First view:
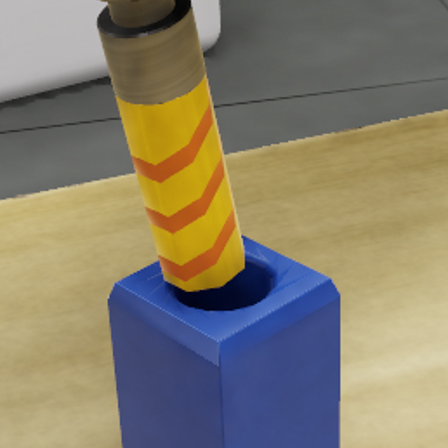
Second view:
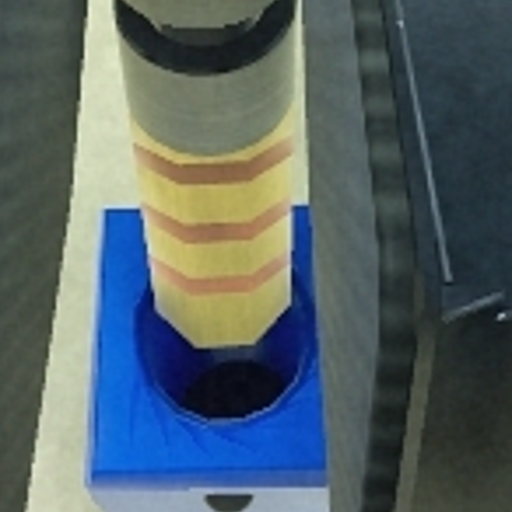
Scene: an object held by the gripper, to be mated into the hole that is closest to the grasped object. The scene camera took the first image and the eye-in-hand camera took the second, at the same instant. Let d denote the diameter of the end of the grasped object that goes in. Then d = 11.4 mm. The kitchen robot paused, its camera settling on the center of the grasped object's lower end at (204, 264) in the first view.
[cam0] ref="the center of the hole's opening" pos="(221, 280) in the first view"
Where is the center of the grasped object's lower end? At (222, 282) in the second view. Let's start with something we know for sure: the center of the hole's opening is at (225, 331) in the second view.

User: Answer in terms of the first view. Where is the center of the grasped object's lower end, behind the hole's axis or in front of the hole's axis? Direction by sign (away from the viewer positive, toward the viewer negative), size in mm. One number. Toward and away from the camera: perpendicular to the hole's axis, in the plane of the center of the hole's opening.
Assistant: -2

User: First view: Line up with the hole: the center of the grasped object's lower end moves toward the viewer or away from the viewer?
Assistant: away
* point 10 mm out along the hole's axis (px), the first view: (218, 220)
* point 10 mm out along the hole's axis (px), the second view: (220, 301)
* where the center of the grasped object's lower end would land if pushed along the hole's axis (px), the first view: (205, 288)
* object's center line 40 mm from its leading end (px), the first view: (145, 19)

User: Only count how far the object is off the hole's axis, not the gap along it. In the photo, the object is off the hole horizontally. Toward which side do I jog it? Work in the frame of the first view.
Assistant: The right side

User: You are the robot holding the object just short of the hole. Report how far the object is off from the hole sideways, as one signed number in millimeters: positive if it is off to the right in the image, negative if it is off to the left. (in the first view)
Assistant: -2 mm

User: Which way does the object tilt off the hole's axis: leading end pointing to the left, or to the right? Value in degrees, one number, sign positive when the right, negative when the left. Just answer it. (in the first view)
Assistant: 8

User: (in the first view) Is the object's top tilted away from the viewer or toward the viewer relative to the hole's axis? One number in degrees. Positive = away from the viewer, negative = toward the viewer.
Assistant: -7

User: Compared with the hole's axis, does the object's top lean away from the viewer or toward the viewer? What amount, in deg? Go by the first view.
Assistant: toward, 7 deg
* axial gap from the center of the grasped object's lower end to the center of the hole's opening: 4 mm
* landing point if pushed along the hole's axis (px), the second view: (224, 294)

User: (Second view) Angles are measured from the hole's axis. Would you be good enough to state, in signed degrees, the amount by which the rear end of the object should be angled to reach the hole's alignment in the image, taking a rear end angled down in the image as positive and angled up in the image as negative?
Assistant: +10°
